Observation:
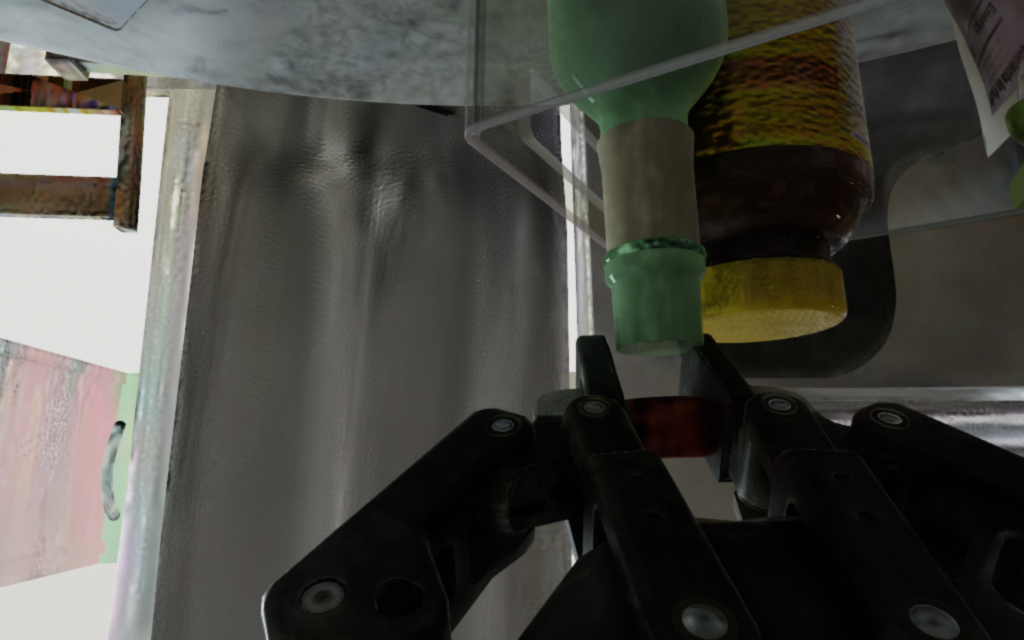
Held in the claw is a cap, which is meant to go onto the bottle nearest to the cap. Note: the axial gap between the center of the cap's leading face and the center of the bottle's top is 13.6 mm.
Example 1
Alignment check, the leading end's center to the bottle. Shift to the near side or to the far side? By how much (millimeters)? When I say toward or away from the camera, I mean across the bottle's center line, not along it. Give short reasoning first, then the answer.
Leading end at (654, 401), bottle at (659, 349)
Gap along the axis ≈ 13.6 mm
Pushed straight on, it lands at (650, 345)
Its miss has a component of 3.6 px to the near side
Scale that way ≈ 0.73 px/mm
Offset = 3.6 / 0.73 = 4.9 mm
Answer: far side, 4.9 mm
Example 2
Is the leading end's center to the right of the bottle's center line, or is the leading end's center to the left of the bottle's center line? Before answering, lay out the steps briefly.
Leading end at (654, 401), bottle at (659, 349)
Gap along the axis ≈ 13.6 mm
Pushed straight on, it lands at (650, 345)
Its miss has a component of 8.7 px left
Scale that way ≈ 4.13 px/mm
Offset = 8.7 / 4.13 = 2.1 mm
Answer: left
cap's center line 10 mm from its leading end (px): (657, 444)
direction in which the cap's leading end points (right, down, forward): [-0.03, -0.97, 0.23]
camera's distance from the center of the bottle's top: 16.4 cm
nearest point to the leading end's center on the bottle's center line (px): (663, 403)
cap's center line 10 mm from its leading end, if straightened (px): (656, 444)
